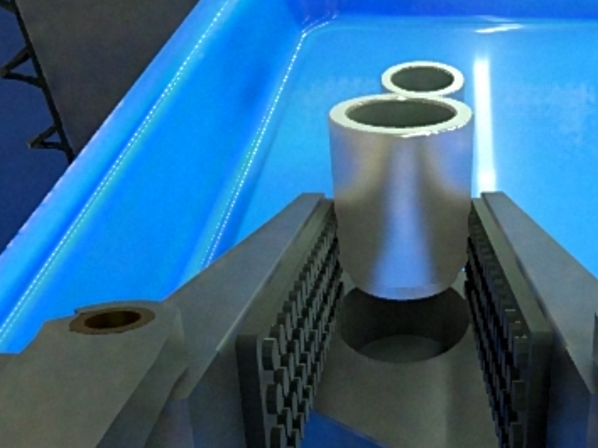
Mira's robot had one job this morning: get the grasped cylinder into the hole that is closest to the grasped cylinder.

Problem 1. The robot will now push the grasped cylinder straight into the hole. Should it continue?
No. Swing the grasped cylinder's rear end 10° nearer to the camera, pivoting on its bottom. Then slide it straight in.
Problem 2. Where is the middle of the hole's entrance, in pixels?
(402, 315)
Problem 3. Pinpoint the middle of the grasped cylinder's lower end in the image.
(403, 273)
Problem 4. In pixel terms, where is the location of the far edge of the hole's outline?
(401, 273)
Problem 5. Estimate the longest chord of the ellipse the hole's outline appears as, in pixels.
135
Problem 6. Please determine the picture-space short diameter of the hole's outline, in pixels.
90
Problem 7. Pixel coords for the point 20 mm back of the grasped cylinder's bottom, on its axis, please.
(402, 174)
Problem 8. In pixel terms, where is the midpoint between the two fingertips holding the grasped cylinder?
(403, 251)
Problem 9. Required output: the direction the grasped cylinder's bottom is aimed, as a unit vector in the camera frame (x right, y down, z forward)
[0.00, 0.83, 0.55]
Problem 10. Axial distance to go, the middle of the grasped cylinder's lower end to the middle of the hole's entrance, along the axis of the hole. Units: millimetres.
10.4 mm
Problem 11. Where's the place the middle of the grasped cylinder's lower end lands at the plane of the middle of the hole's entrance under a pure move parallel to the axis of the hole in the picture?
(404, 313)
